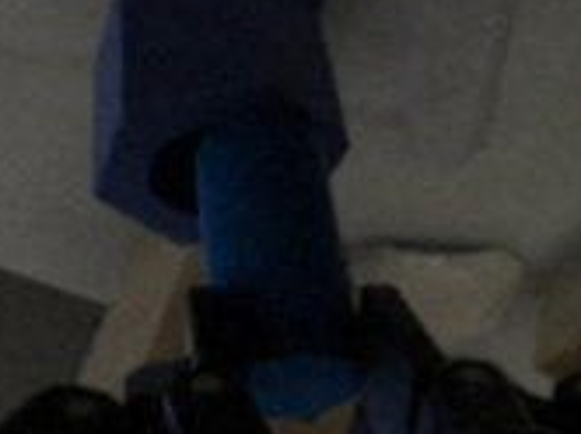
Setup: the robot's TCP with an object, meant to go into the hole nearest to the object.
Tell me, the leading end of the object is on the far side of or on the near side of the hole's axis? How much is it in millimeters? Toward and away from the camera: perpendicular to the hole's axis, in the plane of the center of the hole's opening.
near side, 8.0 mm
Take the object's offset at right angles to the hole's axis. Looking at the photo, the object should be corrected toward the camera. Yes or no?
No
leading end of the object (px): [258, 153]
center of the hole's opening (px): [219, 173]
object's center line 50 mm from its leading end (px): [286, 348]
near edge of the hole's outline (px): [212, 125]
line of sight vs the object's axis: 51 degrees
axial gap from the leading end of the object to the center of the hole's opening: 1.8 mm
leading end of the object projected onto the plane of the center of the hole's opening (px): [257, 147]
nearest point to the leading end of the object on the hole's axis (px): [220, 179]
